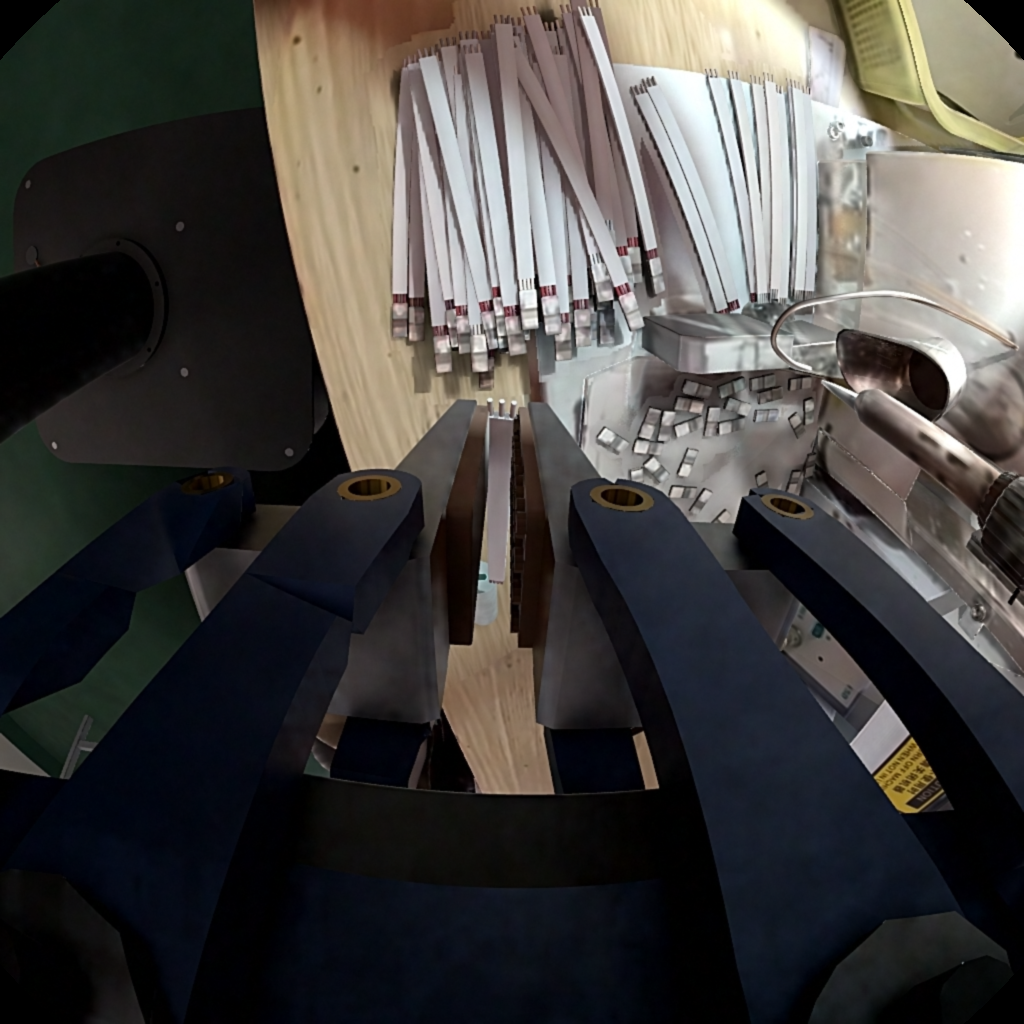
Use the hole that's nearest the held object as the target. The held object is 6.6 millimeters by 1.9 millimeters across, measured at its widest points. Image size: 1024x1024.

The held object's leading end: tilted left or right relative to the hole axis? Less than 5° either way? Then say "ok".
ok
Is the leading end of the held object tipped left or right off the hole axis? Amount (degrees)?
left, 1°
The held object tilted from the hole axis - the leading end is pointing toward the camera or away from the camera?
away
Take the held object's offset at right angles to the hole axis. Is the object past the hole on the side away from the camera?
No
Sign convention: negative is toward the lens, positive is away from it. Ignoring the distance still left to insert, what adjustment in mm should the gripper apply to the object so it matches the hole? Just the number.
10
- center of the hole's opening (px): (478, 577)
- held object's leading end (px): (496, 582)
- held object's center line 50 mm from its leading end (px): (497, 531)
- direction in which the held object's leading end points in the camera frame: [-0.04, 0.45, 0.89]
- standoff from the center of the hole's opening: 18 mm
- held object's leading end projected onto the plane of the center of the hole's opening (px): (496, 596)
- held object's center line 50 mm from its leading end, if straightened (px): (493, 525)
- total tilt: 3°
